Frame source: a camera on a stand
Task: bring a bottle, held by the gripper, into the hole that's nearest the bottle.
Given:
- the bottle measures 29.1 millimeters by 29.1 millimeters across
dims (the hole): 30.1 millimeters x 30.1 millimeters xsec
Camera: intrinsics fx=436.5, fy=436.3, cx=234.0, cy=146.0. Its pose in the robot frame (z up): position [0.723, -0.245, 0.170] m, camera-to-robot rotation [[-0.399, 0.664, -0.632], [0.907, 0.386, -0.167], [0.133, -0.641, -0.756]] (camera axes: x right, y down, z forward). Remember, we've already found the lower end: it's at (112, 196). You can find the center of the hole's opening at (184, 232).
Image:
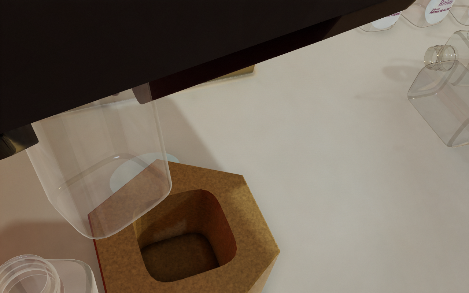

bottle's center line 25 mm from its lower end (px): (89, 126)
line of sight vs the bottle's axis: 48°
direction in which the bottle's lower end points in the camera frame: [0.06, 0.78, 0.63]
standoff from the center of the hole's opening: 19.1 mm
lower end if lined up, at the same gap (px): (187, 199)
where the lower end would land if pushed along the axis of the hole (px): (117, 229)
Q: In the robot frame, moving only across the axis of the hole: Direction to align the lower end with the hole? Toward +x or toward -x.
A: -x
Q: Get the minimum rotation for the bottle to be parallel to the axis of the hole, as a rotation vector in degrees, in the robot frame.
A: [-14, 6, 0]
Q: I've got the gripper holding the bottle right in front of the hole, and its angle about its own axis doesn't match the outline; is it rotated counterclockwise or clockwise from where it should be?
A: It's rotated 23° counterclockwise from where it should be.
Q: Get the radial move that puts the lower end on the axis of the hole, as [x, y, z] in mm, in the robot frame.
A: [-9.2, 19.3, 0.0]
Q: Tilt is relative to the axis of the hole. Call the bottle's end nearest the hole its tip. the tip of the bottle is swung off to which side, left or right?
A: right
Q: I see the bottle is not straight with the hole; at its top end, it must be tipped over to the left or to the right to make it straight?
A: It must be tipped to the right.
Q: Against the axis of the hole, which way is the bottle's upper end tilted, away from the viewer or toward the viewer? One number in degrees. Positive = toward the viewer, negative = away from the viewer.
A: -12
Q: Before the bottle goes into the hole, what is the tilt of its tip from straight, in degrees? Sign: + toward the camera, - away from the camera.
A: +12°
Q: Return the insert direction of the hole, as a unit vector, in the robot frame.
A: [0.00, 0.00, -1.00]
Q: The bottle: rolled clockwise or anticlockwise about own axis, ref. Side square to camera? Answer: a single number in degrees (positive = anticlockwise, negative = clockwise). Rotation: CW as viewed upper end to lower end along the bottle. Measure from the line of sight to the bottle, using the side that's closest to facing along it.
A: 22
